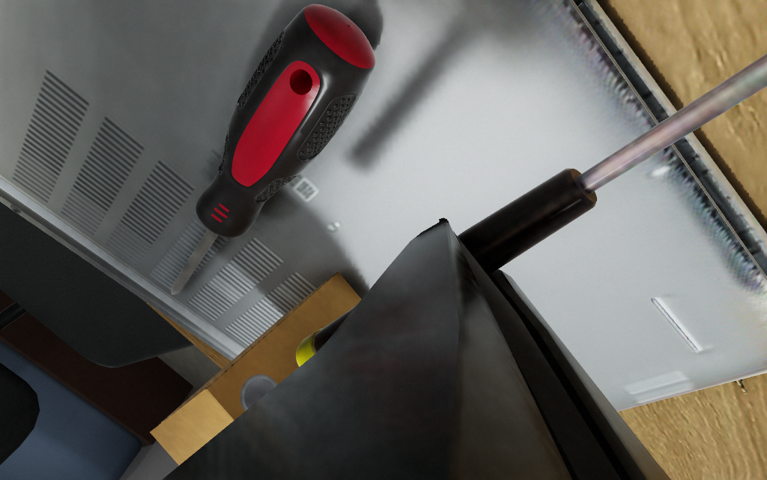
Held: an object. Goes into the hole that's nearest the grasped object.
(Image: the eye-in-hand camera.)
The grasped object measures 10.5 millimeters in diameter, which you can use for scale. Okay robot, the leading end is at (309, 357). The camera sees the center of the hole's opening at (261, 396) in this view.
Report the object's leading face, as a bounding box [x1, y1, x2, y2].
[293, 340, 325, 375]

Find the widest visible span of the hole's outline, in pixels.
38

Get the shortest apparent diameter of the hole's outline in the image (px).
33

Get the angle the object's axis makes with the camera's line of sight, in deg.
31

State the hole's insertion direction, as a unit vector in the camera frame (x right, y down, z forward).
[-0.66, 0.53, 0.54]

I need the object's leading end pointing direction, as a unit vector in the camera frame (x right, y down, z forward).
[-0.58, 0.48, 0.66]

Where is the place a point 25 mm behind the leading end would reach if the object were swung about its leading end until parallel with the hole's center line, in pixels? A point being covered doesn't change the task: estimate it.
(365, 321)

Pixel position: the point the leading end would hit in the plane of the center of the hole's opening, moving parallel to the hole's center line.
(263, 388)

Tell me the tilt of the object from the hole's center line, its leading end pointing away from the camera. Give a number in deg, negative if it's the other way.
9

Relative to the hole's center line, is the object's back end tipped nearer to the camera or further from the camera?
nearer

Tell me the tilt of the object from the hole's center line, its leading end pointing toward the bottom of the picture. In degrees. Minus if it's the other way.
-1

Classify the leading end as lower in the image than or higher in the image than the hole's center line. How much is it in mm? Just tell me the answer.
2 mm higher

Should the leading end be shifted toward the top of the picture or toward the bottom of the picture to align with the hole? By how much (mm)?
2 mm down

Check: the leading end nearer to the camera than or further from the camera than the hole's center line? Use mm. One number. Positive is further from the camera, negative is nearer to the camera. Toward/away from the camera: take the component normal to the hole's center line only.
2
